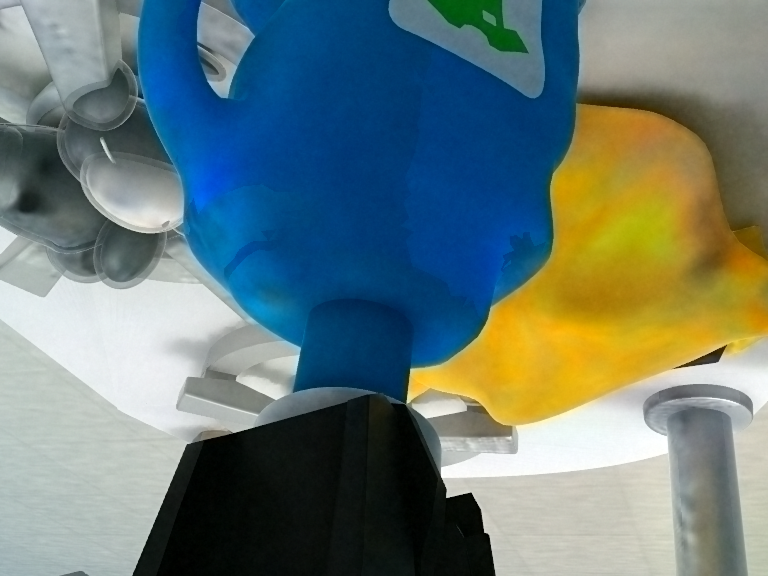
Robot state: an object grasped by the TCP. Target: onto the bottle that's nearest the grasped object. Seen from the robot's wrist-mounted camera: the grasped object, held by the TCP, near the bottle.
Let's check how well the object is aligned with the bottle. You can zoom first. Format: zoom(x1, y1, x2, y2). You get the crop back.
zoom(230, 316, 490, 576)
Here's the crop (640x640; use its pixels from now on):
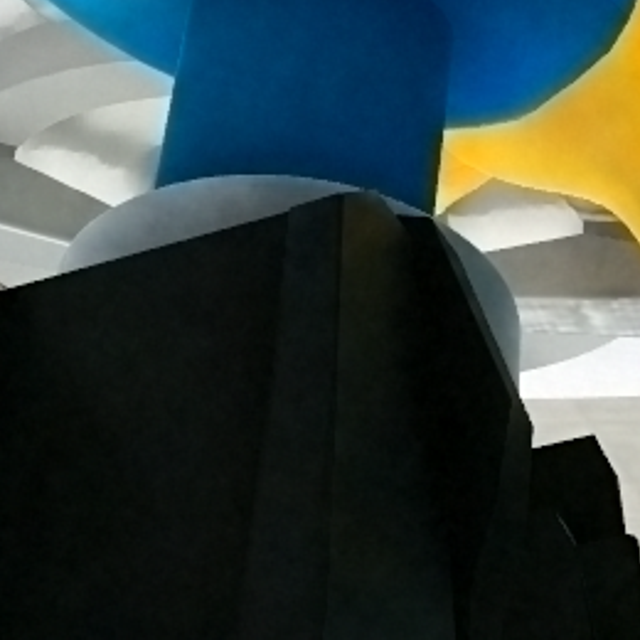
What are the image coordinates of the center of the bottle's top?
[292, 222]
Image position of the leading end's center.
[287, 312]
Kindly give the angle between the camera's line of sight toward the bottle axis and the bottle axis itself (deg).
66°
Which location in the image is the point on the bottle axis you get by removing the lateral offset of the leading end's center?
[279, 310]
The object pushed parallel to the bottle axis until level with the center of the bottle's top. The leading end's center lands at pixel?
[299, 223]
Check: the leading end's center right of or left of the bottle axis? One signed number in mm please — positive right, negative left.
0.4
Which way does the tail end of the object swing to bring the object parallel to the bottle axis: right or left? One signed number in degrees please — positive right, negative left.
-1
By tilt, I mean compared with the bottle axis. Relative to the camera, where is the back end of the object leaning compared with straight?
Toward the camera
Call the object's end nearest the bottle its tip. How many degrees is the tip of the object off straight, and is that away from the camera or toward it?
11°, away from the camera
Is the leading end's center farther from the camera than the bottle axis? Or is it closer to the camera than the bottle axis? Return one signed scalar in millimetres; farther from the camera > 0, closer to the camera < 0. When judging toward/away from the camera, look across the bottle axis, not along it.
0.0
